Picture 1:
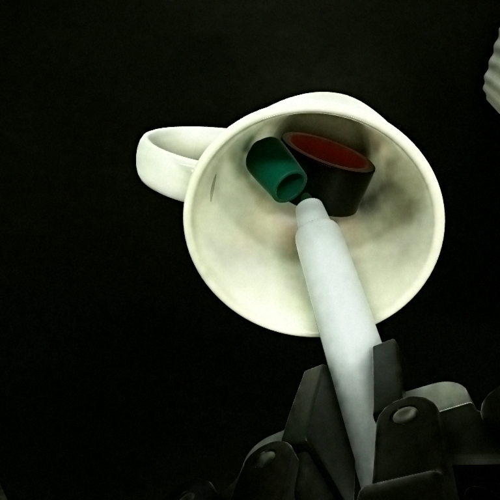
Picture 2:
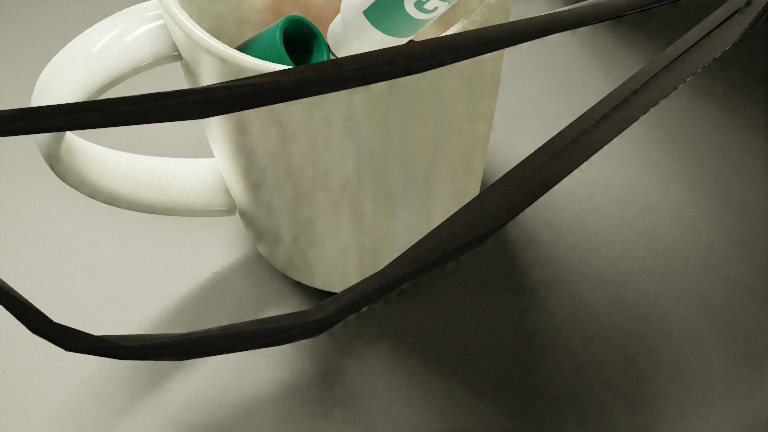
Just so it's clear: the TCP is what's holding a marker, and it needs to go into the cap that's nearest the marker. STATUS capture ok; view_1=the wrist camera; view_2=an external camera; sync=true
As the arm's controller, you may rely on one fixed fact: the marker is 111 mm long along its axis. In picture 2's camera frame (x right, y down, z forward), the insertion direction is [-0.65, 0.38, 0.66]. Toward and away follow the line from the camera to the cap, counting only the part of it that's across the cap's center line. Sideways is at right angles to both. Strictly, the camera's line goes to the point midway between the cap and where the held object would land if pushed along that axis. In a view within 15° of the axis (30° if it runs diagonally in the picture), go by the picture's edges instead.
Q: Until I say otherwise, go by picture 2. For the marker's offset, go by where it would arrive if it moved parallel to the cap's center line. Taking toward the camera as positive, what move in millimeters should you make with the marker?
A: 4.3 mm

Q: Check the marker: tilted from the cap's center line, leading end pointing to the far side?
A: yes

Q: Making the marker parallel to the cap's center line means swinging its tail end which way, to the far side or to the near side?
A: far side

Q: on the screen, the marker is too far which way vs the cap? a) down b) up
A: a

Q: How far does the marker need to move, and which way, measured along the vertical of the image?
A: 4.7 mm toward the top

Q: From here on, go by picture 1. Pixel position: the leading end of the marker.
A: (305, 195)

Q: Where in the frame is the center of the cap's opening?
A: (290, 187)

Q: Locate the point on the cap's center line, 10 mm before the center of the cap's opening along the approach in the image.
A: (302, 203)

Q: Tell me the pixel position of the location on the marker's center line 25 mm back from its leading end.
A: (319, 241)

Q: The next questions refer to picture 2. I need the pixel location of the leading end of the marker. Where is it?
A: (336, 51)

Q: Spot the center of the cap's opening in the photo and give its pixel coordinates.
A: (304, 47)

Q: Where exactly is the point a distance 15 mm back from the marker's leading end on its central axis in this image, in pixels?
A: (363, 27)

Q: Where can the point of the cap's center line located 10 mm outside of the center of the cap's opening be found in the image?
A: (333, 28)

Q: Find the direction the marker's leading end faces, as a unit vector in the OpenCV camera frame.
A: [-0.42, 0.31, 0.85]

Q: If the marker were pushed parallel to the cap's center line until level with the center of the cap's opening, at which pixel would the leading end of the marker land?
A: (326, 57)

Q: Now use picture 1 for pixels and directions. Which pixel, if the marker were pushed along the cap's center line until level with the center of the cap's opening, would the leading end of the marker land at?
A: (300, 189)

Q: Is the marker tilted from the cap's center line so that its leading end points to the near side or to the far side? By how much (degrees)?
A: 10 degrees to the far side

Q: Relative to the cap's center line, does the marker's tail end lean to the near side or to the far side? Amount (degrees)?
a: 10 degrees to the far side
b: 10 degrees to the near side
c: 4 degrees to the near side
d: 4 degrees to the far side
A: b
